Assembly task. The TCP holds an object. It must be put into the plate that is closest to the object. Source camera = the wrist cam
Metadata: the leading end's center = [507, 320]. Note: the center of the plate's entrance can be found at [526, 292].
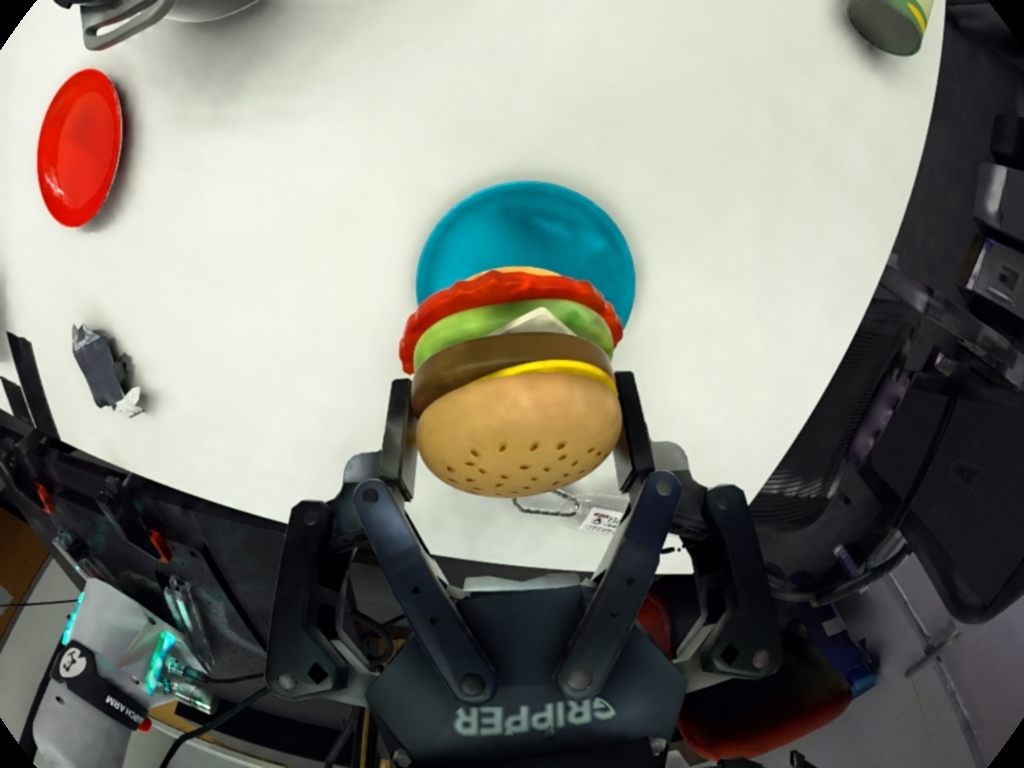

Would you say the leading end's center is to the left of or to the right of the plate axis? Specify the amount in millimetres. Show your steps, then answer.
Leading end at [507, 320], plate at [526, 292]
Gap along the axis ≈ 29.7 mm
Pushed straight in, it lands at [505, 296]
Its miss has a component of 21.5 px to the left
Scale that way ≈ 2.23 px/mm
Offset = 21.5 / 2.23 = 9.6 mm
So: 9.6 mm left

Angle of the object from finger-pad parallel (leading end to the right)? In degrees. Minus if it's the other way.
-5

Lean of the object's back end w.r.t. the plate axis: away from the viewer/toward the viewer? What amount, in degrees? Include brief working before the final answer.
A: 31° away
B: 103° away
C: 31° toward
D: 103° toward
Leading end at [507, 320]
50 mm back along its center line: [526, 442]
If it were straight, that would be at [515, 388]
The difference has a component of 68.2 px away from the viewer
At about 2.68 px/mm, that's 68.2 / 2.68 = 25.4 mm
Its back end leans asin(25.4 / 50) = 31° that way, so its leading end points toward the viewer
So: A
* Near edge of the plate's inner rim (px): [507, 187]
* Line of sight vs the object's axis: 53°
